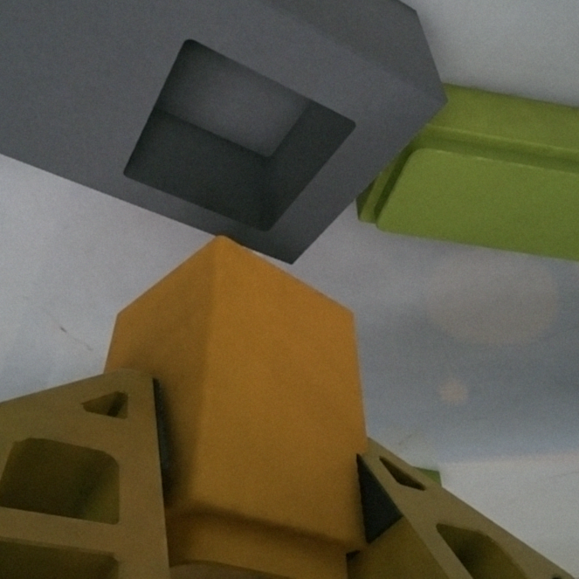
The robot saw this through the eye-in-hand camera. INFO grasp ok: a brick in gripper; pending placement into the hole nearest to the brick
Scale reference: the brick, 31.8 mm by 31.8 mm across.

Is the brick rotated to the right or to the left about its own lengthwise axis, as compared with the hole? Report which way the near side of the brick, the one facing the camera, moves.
Right
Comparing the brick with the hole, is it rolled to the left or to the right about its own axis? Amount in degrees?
Right, 13°
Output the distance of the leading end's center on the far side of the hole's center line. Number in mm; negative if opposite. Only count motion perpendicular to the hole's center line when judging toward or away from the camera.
17.7
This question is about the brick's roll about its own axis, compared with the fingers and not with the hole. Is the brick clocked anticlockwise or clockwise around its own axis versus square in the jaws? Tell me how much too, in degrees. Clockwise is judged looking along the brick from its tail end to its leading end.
Clockwise, 13°
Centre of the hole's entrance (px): [233, 150]
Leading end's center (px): [233, 313]
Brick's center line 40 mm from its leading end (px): [216, 560]
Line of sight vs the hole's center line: 39°
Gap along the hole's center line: 25.2 mm
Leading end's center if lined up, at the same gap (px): [223, 250]
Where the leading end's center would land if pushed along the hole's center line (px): [240, 216]
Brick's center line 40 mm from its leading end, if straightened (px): [214, 560]
